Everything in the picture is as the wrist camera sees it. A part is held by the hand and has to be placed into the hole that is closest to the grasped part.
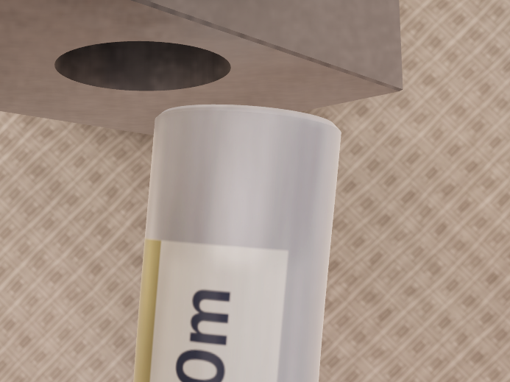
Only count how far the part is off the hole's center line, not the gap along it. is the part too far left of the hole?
no
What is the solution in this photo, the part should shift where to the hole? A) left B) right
A
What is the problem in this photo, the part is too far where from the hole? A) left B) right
B
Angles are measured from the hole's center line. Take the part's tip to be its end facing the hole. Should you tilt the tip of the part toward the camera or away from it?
away
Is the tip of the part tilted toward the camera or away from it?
toward
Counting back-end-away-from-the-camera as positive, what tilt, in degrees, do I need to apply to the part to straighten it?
-3 degrees
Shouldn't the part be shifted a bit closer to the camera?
No
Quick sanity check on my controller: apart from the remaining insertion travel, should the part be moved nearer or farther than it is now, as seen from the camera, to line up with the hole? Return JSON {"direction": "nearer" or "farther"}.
{"direction": "farther"}
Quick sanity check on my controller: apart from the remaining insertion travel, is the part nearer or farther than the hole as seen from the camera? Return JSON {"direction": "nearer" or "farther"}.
{"direction": "nearer"}
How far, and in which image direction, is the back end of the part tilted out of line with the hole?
6° to the left
